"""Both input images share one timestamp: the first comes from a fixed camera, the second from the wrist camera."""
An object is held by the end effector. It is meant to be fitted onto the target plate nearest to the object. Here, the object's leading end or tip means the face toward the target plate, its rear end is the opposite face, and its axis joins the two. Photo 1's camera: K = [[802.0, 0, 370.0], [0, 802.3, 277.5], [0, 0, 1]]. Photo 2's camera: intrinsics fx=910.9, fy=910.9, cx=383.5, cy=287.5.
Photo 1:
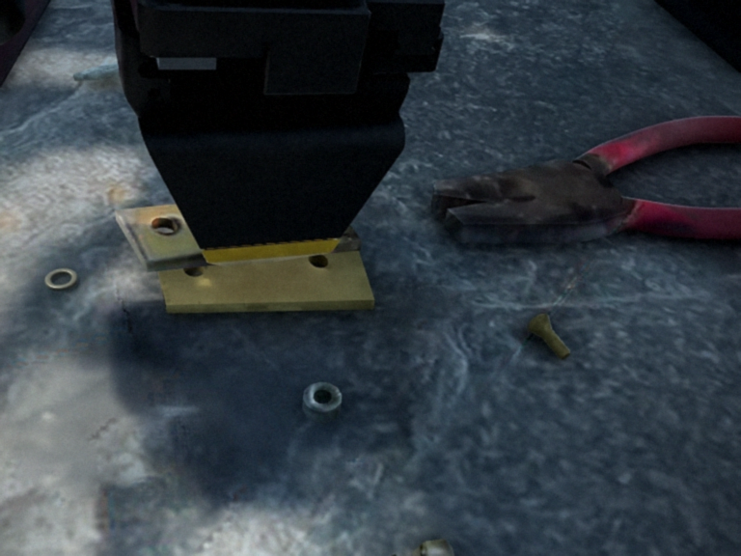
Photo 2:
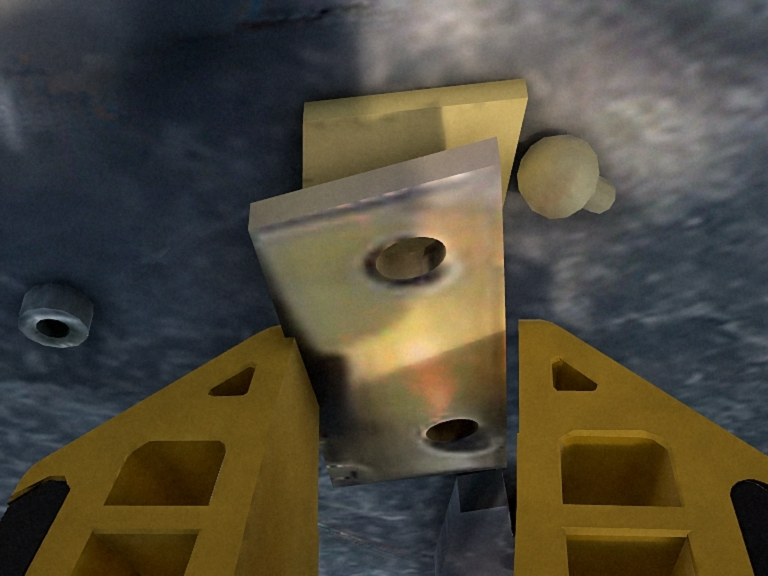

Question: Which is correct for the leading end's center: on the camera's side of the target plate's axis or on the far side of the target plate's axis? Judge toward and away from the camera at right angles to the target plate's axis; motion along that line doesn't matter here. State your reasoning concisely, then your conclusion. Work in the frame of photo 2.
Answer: Photo 2: leading end at (397, 341), target plate at (392, 280)
Photo 1: leading end at (238, 234), target plate at (262, 273)
Let g be the gap along the axis, d the offset away from photo 2's camera, and s the offset to the right in photo 2
s ≈ 0.5 mm
In photo 2 it looks 7.9 mm out along the axis: 0.78 g + 0.62 d = 7.9
In photo 1 it looks -7.2 mm across the axis (right is positive): 0.99 d - 0.11 s = -7.2
Solving: g = 15.9 mm, d = -7.2 mm
So: camera's side
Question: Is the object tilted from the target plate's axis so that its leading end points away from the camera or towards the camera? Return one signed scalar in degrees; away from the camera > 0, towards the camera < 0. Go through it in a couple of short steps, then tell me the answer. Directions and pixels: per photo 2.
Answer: Leading end at (397, 341)
10 mm back along its center line: (398, 409)
If it were straight, that would be at (398, 409)
The difference has a component of 0.9 px away from the camera
At about 4.17 px/mm, that's 0.9 / 4.17 = 0.2 mm
Its rear end leans asin(0.2 / 10) = 1° that way, so its leading end points towards the camera
So: -1
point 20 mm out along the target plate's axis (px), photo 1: (262, 223)
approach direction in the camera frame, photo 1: [-0.09, 0.75, 0.65]
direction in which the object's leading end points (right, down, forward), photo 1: [-0.11, 0.75, 0.65]
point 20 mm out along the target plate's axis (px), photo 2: (394, 398)
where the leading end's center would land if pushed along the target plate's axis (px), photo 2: (395, 248)
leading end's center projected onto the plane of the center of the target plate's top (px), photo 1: (239, 274)
